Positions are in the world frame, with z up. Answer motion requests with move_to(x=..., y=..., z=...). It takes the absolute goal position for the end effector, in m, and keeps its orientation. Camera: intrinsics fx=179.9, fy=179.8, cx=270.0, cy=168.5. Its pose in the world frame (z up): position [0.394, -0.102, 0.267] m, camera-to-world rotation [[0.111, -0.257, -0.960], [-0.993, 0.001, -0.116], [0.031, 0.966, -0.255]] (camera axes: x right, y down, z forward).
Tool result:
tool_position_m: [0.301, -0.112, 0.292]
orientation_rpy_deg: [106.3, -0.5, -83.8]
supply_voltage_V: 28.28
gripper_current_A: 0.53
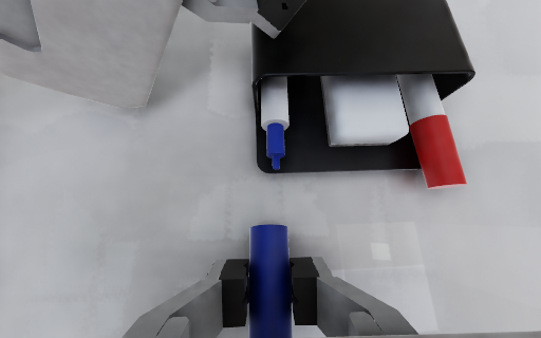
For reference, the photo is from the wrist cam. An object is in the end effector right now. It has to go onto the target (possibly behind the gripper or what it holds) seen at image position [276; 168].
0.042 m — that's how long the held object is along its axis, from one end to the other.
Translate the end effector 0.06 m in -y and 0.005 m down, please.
move_to(x=0.301, y=-0.172, z=0.287)
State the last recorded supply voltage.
28.28 V
